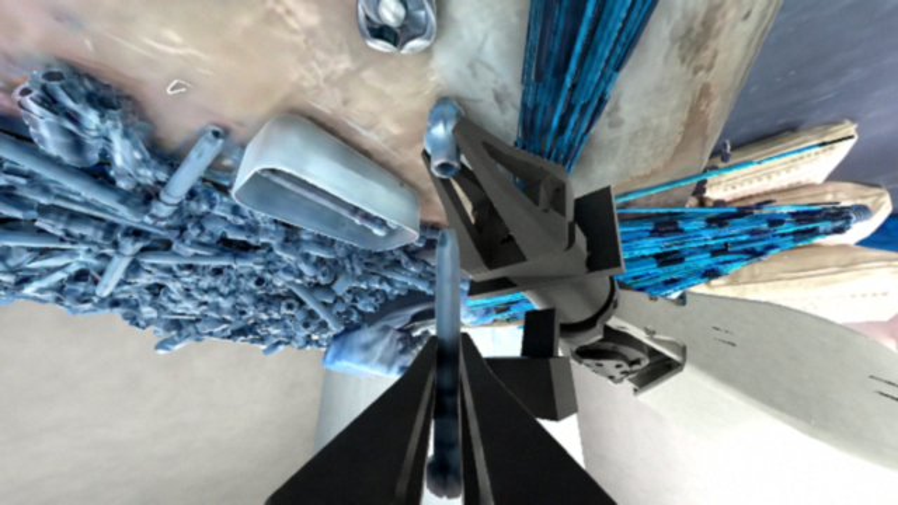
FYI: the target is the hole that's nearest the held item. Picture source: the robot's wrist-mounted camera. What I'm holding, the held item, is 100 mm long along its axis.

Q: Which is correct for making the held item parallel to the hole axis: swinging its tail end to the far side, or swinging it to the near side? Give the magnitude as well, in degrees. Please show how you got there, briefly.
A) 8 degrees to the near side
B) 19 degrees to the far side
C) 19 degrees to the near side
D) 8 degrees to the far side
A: If it were straight, the held item would be seen about 65° from end-on
It's seen about 73° from end-on
Its tail end leans 73 - 65 = 8° to the far side, so its leading end points to the near side
Answer: A

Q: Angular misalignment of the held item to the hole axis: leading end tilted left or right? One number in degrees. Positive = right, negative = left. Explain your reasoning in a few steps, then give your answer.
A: Leading end at (447, 230)
50 mm back along its center line: (448, 345)
If it were straight, that would be at (448, 346)
The difference has a component of 0.3 px left
At about 2.48 px/mm, that's 0.3 / 2.48 = 0.1 mm
Its tail end leans asin(0.1 / 50) = 0° that way
Answer: 0

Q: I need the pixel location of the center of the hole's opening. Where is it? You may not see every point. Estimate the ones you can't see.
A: (445, 169)

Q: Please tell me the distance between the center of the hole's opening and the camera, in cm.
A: 14.0 cm

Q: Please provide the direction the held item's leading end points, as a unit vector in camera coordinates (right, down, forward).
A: [-0.01, -0.98, 0.22]

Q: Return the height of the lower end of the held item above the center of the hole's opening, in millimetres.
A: 34.3 mm

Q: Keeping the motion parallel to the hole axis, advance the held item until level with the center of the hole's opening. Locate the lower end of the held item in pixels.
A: (446, 168)
